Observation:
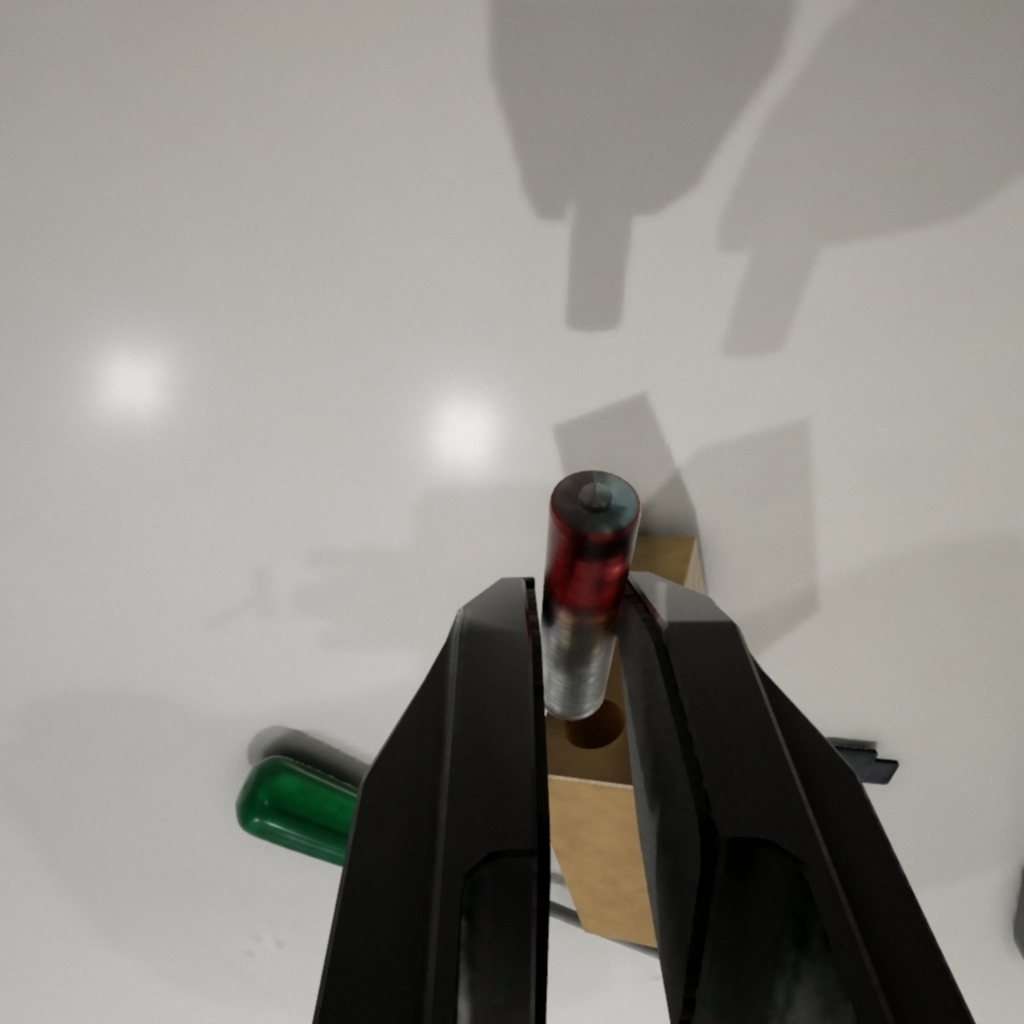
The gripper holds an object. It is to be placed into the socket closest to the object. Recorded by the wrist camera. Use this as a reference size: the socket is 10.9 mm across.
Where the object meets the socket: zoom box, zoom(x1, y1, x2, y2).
zoom(310, 450, 830, 970)
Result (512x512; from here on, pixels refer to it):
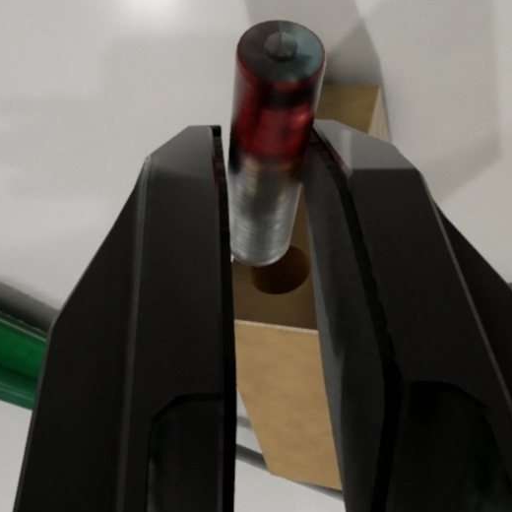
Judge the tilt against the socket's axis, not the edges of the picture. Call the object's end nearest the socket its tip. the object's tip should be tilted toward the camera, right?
yes
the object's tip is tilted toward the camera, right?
no
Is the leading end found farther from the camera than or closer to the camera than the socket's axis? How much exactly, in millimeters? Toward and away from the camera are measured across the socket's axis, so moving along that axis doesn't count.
8.4 mm closer
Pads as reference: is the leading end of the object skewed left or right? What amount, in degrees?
0°
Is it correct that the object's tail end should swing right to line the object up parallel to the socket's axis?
No
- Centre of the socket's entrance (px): [279, 269]
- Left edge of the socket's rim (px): [249, 277]
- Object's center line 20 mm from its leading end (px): [265, 165]
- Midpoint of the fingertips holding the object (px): [263, 143]
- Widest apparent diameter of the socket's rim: 62 px
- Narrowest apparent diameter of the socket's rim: 48 px
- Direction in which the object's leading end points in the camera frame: [-0.01, 0.66, 0.75]
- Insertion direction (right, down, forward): [0.25, 0.80, 0.54]
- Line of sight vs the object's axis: 29°
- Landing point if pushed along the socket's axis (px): [278, 310]
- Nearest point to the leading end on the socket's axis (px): [258, 197]
